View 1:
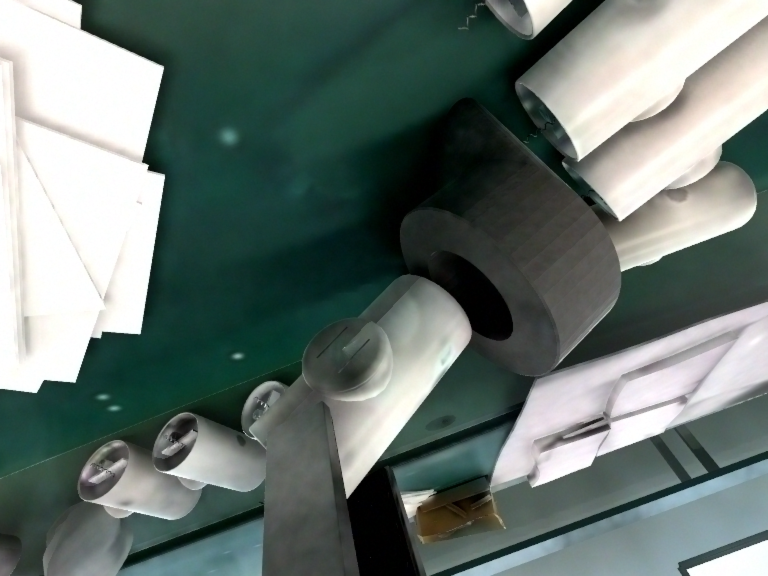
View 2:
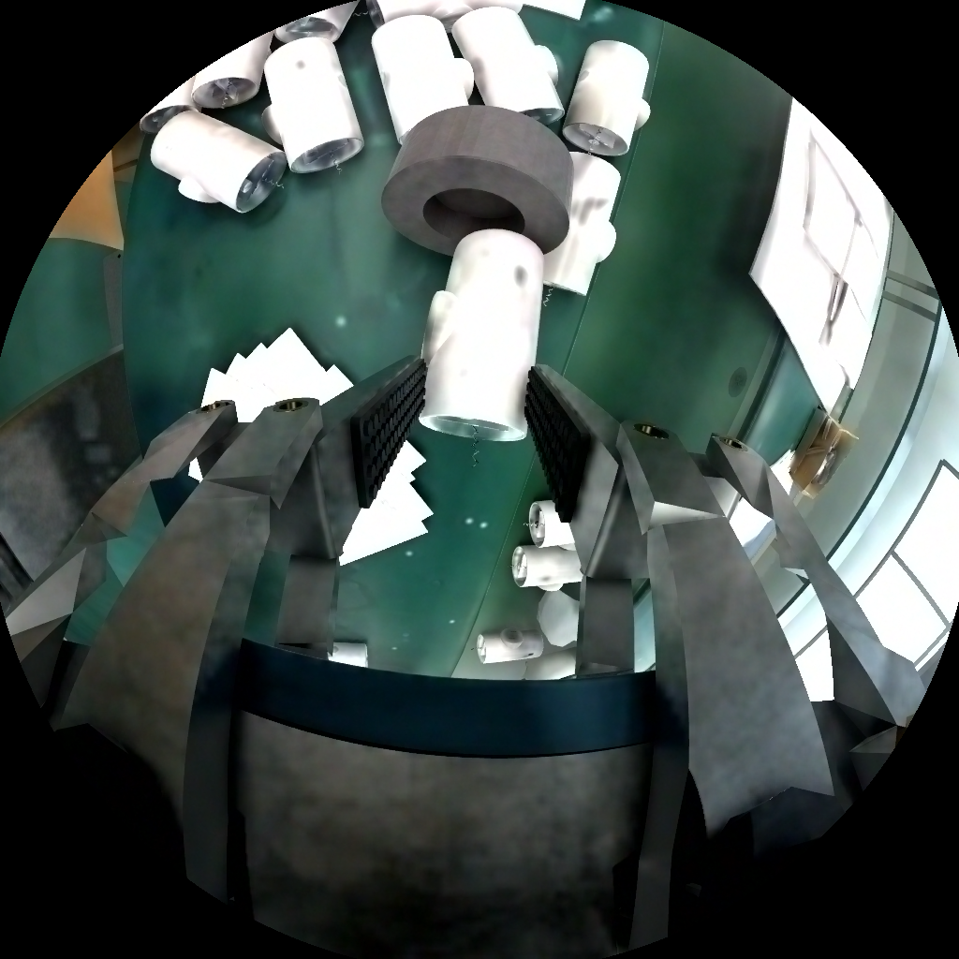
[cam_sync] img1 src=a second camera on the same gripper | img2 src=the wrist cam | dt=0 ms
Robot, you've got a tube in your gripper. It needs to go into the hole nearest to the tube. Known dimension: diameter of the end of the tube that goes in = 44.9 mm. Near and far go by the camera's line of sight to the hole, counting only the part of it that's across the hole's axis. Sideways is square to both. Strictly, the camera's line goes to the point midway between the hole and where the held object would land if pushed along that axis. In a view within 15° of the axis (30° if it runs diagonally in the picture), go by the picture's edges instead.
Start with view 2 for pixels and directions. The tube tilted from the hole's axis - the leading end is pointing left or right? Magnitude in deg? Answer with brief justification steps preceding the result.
Leading end at (500, 255)
50 mm back along its center line: (486, 339)
If it were straight, that would be at (484, 345)
The difference has a component of 0.3 px right
At about 2.19 px/mm, that's 0.3 / 2.19 = 0.1 mm
Its rear end leans asin(0.1 / 50) = 0° that way
So: 0°
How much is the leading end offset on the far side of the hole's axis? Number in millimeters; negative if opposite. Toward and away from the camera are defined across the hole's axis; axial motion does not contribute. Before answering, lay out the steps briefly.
View 2: leading end at (500, 255), hole at (473, 219)
View 1: leading end at (433, 308), hole at (467, 296)
Let g be the gap along the axis, d the offset away from view 2's camera, and s the offset to the right in view 2
s ≈ 15.8 mm
In view 2 it looks 16.0 mm out along the axis: 0.82 g + 0.57 d - 0.03 s = 16.0
In view 1 it looks -6.3 mm across the axis (down is positive): -0.74 d + 0.67 s = -6.3
Solving: g = 4.2 mm, d = 22.8 mm
So: 22.8
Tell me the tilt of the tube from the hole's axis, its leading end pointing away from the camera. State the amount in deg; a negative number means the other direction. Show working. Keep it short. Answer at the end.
Leading end at (500, 255)
50 mm back along its center line: (486, 339)
If it were straight, that would be at (484, 345)
The difference has a component of 5.1 px closer to the camera
At about 0.57 px/mm, that's 5.1 / 0.57 = 8.9 mm
Its rear end leans asin(8.9 / 50) = 10° that way, so its leading end points farther from the camera
So: 10
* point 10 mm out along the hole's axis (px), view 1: (450, 311)
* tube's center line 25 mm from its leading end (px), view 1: (400, 345)
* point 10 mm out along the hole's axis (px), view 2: (469, 236)
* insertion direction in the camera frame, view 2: [0.17, -0.98, -0.13]
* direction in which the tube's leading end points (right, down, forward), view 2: [0.15, -0.99, 0.05]
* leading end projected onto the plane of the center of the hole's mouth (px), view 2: (501, 249)
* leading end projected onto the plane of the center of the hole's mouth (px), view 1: (440, 302)
